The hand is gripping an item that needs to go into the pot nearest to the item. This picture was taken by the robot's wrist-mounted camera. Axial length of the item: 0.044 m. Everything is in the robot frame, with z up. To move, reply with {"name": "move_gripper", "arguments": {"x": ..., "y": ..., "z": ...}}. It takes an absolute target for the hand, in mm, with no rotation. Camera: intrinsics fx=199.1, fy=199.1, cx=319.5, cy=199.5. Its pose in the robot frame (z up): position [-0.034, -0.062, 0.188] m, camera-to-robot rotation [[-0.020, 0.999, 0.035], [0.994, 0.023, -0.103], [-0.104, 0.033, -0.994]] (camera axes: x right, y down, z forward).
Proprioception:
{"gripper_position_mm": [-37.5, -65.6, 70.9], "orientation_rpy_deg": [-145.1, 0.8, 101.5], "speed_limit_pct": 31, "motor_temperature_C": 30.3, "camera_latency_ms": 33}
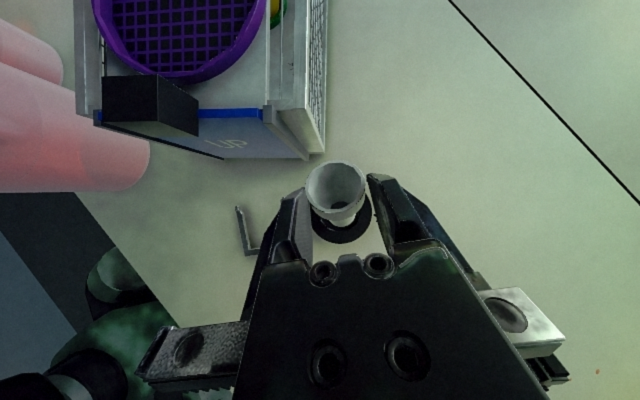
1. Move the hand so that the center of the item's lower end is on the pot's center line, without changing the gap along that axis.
{"name": "move_gripper", "arguments": {"x": -38.0, "y": -67.2, "z": 70.9}}
